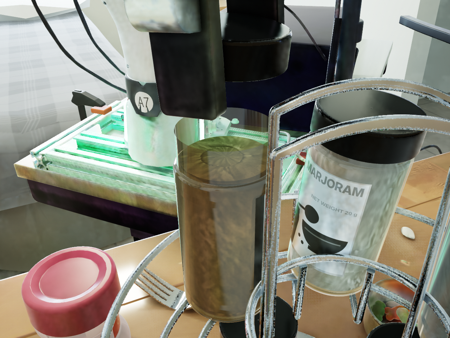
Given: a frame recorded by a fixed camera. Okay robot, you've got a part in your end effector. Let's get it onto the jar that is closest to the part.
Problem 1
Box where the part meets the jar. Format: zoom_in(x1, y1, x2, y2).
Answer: zoom_in(70, 0, 320, 250)
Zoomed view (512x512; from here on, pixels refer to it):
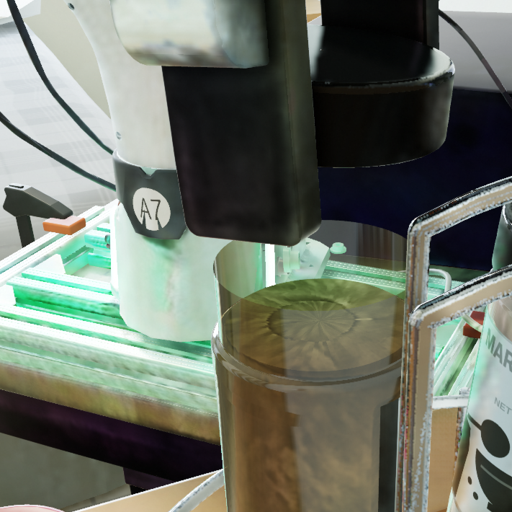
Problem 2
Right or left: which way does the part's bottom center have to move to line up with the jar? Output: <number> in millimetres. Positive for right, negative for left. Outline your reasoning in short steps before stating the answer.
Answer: Bottom at [317, 124], jar at [319, 319]
Gap along the axis ≈ 39.1 mm
Pushed straight on, it lands at [321, 320]
Its miss has a component of 2.0 px right
Scale that way ≈ 5.05 px/mm
Offset = 2.0 / 5.05 = 0.4 mm
Answer: -0.4
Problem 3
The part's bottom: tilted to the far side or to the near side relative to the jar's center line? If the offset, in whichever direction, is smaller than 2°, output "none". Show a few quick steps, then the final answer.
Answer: Bottom at [317, 124]
10 mm back along its center line: [321, 65]
If it were straight, that would be at [316, 65]
The difference has a component of 0.2 px to the near side
At about 1.35 px/mm, that's 0.2 / 1.35 = 0.1 mm
Its rear end leans asin(0.1 / 10) = 1° that way, so its bottom points to the far side
Answer: none
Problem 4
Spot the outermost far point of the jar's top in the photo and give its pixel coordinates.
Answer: [318, 278]
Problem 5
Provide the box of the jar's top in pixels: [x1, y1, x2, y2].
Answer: [225, 278, 413, 369]
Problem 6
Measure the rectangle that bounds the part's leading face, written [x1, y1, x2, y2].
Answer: [188, 89, 444, 168]
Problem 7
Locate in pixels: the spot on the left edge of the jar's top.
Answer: [224, 322]
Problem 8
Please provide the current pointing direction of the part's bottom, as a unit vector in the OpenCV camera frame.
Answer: [-0.07, 0.85, 0.51]
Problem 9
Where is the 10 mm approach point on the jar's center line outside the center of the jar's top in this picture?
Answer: [318, 274]
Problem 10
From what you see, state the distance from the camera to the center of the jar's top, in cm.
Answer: 17.2 cm
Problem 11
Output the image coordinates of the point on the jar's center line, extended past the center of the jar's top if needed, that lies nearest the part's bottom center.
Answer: [315, 123]
